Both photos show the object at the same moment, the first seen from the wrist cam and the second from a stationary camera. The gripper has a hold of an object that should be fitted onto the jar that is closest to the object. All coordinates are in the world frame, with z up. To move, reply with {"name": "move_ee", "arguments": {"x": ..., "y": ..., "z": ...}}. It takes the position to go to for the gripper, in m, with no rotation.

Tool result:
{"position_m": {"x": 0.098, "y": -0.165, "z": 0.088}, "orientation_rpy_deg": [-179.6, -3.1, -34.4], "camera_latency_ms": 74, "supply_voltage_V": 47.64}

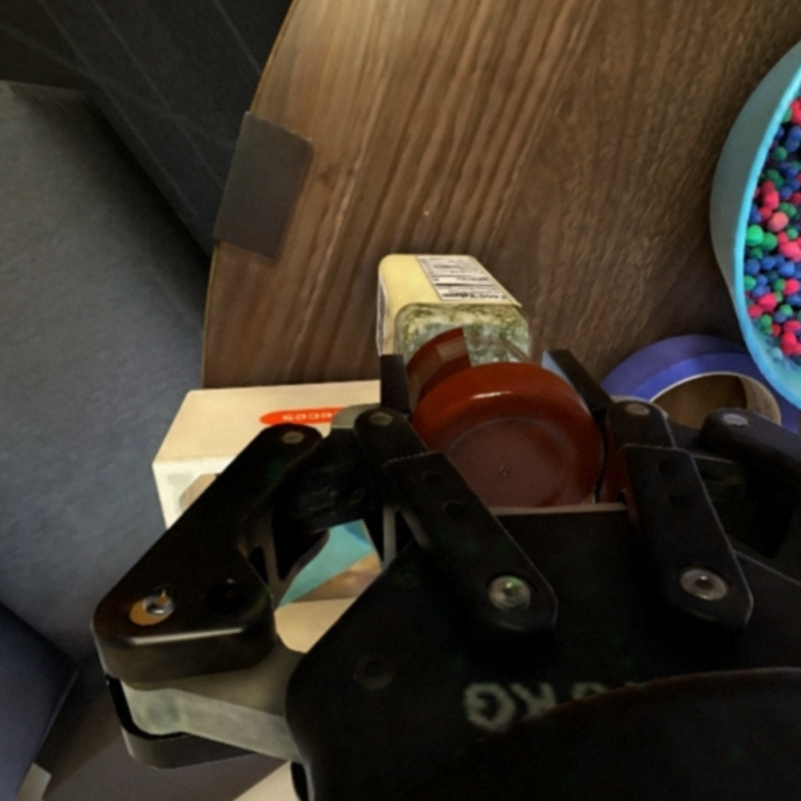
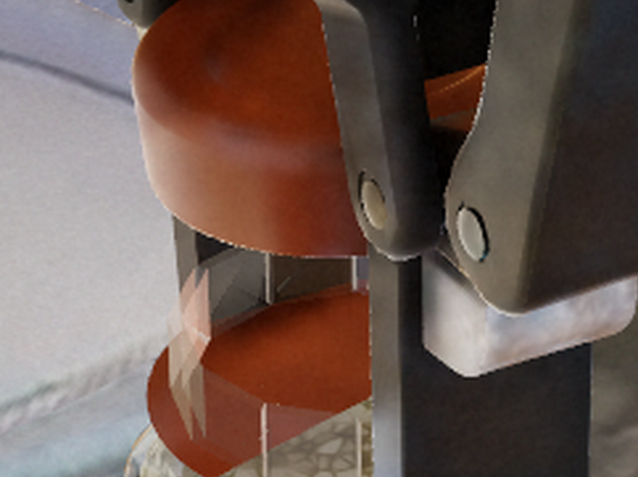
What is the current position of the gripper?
{"x": 0.098, "y": -0.165, "z": 0.088}

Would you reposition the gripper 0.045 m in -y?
{"name": "move_ee", "arguments": {"x": 0.098, "y": -0.210, "z": 0.088}}
